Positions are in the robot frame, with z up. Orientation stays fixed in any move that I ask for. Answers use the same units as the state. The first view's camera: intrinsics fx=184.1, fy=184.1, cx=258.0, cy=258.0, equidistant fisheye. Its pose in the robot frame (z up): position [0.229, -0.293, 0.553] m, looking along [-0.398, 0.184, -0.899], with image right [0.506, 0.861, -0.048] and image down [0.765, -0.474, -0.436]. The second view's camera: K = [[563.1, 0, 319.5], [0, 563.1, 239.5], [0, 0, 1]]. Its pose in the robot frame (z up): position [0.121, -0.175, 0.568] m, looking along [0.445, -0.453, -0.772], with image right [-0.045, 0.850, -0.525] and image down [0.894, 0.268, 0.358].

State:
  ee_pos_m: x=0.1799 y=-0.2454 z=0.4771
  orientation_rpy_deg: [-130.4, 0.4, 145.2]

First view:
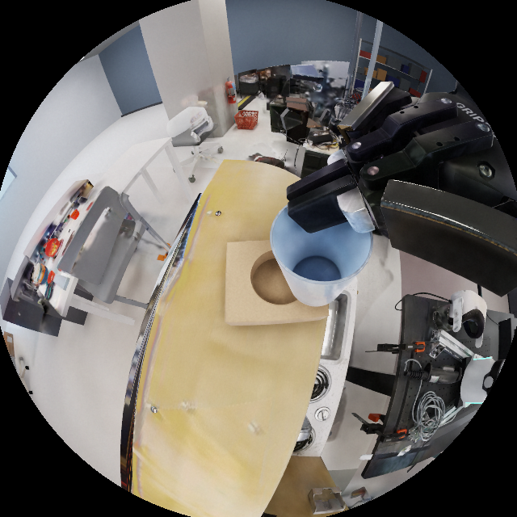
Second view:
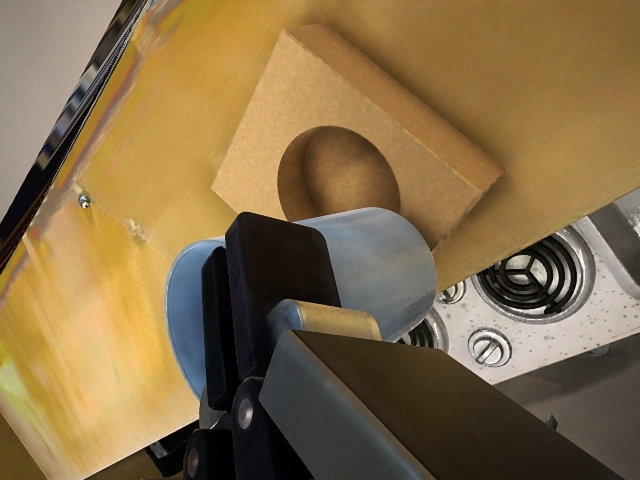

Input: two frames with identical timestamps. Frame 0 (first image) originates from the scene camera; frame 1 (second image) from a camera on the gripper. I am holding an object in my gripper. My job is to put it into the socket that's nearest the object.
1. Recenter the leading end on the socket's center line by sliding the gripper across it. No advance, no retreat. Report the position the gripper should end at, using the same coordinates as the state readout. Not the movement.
x=0.1608 y=-0.2659 z=0.4771
